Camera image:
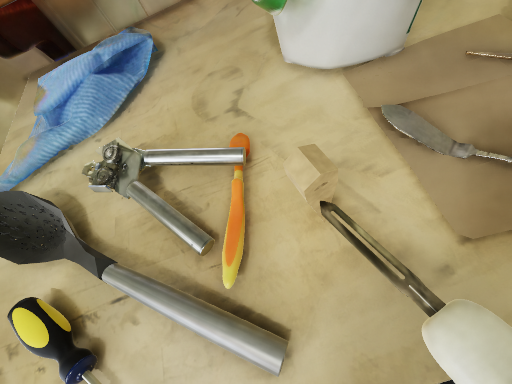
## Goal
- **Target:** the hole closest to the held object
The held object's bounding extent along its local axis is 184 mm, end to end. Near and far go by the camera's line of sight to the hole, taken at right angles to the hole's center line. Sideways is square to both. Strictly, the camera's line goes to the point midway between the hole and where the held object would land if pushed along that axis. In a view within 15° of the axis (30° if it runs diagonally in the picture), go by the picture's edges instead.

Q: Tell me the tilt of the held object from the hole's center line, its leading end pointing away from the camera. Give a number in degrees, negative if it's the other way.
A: 6
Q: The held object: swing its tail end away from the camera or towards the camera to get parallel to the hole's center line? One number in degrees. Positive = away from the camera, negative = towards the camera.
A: 6
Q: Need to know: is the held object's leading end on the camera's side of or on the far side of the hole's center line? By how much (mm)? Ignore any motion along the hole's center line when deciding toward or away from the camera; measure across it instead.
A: 1 mm to the far side
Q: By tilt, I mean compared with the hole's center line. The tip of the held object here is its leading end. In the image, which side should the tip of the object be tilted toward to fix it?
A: Right
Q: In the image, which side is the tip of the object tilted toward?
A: Left
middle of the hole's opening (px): (321, 185)
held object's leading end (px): (320, 201)
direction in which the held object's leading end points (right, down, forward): [-0.49, -0.62, 0.61]
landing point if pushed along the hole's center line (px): (313, 192)
